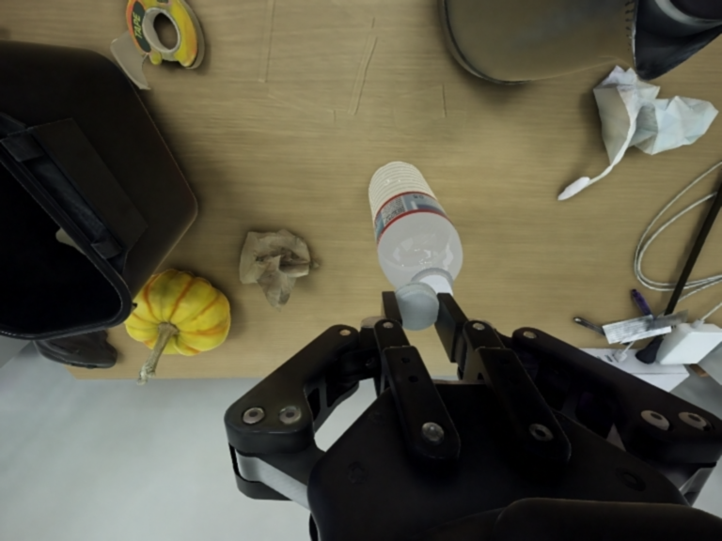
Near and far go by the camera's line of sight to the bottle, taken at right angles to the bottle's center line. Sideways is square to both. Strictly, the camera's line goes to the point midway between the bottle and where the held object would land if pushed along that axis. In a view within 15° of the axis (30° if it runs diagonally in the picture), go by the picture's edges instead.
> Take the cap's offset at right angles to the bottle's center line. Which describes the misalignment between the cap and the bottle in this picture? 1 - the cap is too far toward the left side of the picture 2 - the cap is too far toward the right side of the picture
1

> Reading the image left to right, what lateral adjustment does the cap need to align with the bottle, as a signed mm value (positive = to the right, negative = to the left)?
+13.2 mm

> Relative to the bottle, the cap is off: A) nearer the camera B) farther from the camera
A

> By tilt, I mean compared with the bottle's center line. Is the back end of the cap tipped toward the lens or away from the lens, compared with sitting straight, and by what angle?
Toward the lens, 11°

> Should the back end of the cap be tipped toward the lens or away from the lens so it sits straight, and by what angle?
Away from the lens, 11°

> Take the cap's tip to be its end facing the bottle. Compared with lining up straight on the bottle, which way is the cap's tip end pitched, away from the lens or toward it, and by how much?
Away from the lens, 11°
